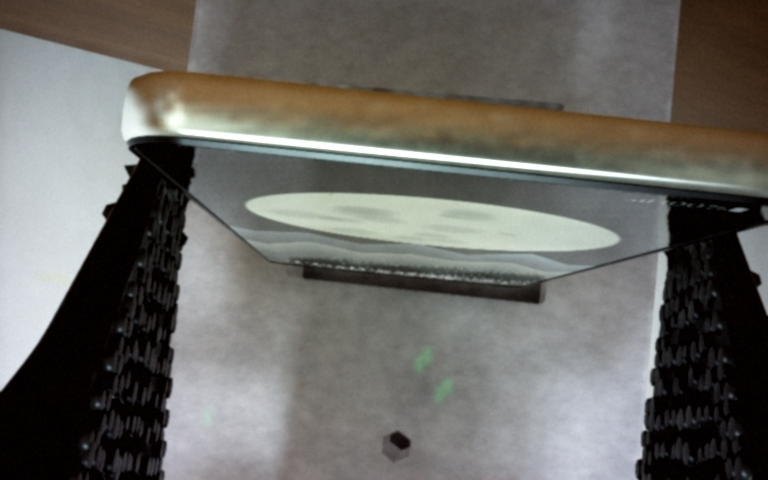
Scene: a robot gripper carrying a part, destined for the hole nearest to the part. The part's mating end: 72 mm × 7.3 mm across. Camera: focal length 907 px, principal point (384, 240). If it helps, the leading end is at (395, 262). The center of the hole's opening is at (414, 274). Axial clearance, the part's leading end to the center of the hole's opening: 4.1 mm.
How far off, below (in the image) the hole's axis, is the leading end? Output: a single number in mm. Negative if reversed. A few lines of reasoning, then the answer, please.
Leading end at (395, 262), hole at (414, 274)
Gap along the axis ≈ 4.1 mm
Pushed straight in, it lands at (396, 263)
Its miss has a component of 10.9 px toward the top of the picture
Scale that way ≈ 3.54 px/mm
Offset = 10.9 / 3.54 = 3.1 mm
=> -3.1
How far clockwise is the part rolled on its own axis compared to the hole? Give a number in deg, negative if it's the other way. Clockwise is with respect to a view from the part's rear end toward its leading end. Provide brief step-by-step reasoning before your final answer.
Across its leading end, its midline runs from (279, 251) to (511, 274)
Matched to the hole, that would run from (279, 249) to (511, 276)
So it's rolled about 1° anticlockwise
=> -1
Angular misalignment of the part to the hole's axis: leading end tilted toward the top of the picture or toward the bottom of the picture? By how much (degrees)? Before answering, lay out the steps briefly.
Leading end at (395, 262)
50 mm back along its center line: (406, 246)
If it were straight, that would be at (375, 248)
The difference has a component of 2.2 px toward the top of the picture
At about 4.46 px/mm, that's 2.2 / 4.46 = 0.5 mm
Its rear end leans asin(0.5 / 50) = 1° that way, so its leading end points toward the bottom of the picture
=> down, 1°
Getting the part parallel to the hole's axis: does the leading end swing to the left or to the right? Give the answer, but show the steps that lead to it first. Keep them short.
Leading end at (395, 262)
50 mm back along its center line: (406, 246)
If it were straight, that would be at (375, 248)
The difference has a component of 31.1 px to the right
At about 4.45 px/mm, that's 31.1 / 4.45 = 7.0 mm
Its rear end leans asin(7.0 / 50) = 8° that way, so its leading end points to the left
=> right
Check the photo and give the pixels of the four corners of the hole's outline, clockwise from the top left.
(289, 245), (547, 272), (544, 304), (285, 276)
